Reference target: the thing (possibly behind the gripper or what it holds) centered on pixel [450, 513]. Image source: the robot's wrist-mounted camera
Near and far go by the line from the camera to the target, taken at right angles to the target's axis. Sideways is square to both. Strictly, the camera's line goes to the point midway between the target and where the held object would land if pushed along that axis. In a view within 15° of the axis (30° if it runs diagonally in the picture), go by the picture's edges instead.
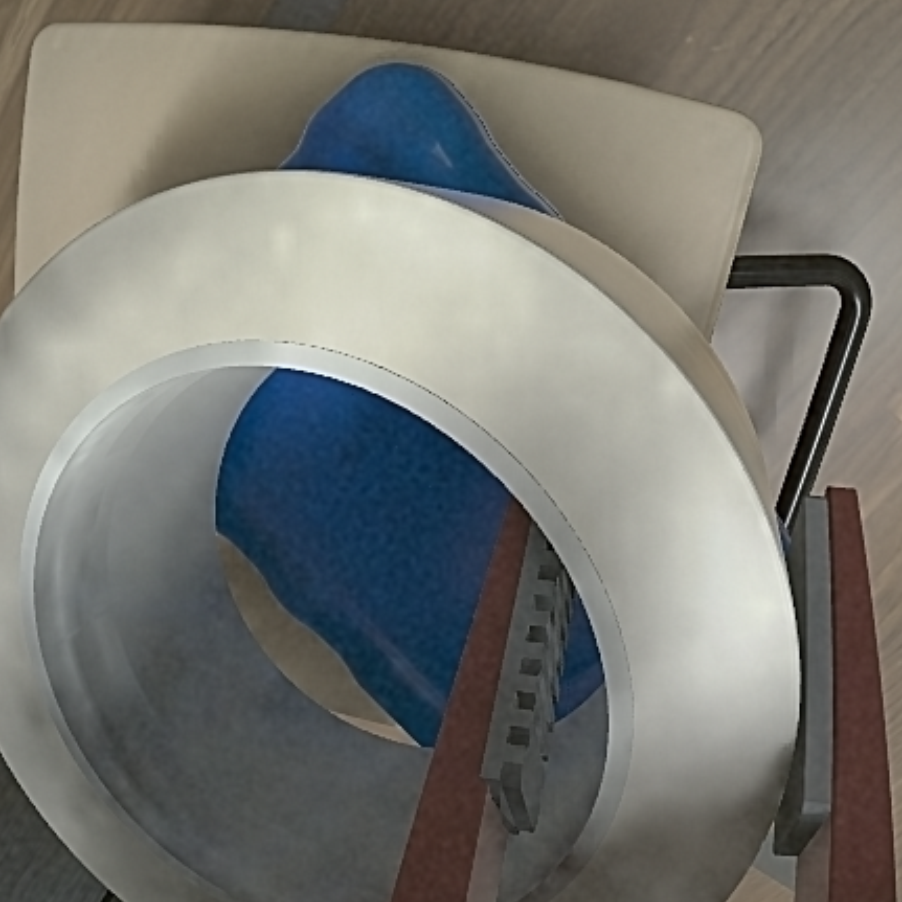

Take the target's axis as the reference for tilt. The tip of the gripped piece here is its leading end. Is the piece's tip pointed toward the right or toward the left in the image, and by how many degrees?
Toward the right, 8°
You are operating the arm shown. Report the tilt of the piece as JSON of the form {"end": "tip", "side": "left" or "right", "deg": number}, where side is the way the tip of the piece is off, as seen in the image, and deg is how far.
{"end": "tip", "side": "right", "deg": 8}
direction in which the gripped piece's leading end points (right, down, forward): [0.18, -0.35, 0.92]
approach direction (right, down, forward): [0.08, -0.46, 0.88]
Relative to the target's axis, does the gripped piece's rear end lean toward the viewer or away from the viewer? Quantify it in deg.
toward, 3 degrees
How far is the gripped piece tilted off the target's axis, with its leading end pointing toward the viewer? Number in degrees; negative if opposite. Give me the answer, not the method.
-3
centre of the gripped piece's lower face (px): (417, 558)
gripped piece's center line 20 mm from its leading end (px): (373, 606)
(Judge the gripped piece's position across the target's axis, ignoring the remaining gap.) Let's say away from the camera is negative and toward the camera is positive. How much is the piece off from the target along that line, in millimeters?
-5.4 mm
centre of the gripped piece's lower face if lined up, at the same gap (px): (439, 537)
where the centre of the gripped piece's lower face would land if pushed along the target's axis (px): (428, 534)
